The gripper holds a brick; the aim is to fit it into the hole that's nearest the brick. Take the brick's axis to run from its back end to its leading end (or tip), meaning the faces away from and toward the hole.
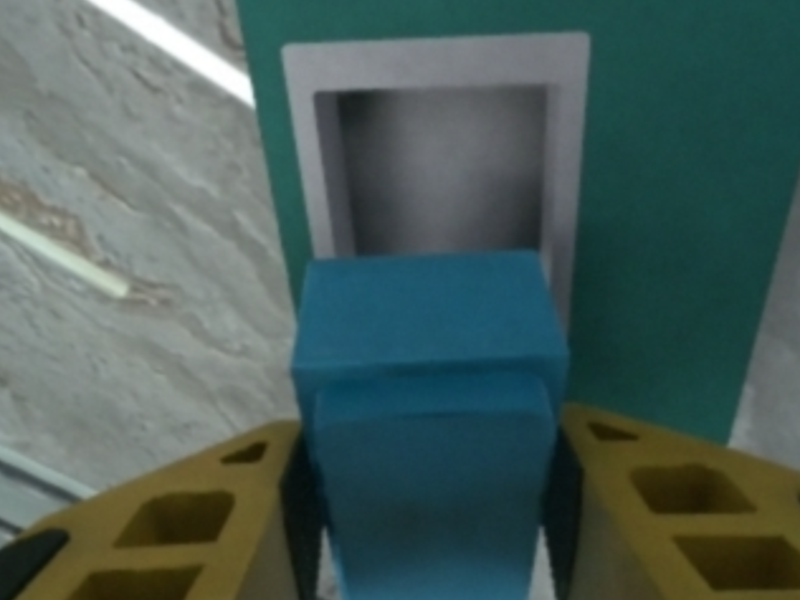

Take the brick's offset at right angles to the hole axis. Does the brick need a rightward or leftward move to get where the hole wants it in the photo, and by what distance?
Rightward, 0.9 mm
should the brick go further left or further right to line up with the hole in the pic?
further right
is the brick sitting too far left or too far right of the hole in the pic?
too far left
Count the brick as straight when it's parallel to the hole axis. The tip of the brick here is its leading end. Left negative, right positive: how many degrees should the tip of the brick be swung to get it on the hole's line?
7°
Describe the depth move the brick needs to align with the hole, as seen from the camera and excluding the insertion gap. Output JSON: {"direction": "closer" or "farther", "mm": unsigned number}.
{"direction": "closer", "mm": 18.0}
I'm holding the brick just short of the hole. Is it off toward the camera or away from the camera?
It's off away from the camera.
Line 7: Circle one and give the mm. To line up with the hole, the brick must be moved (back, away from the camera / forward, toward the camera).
Forward, toward the camera, 18.0 mm
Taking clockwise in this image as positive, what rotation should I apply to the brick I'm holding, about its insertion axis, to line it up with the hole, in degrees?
-2°
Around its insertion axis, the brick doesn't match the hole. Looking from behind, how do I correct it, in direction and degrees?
Counter-clockwise by 2°
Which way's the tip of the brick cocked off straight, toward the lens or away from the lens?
Toward
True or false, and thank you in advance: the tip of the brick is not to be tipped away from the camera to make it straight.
False
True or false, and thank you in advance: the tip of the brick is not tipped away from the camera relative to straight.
True
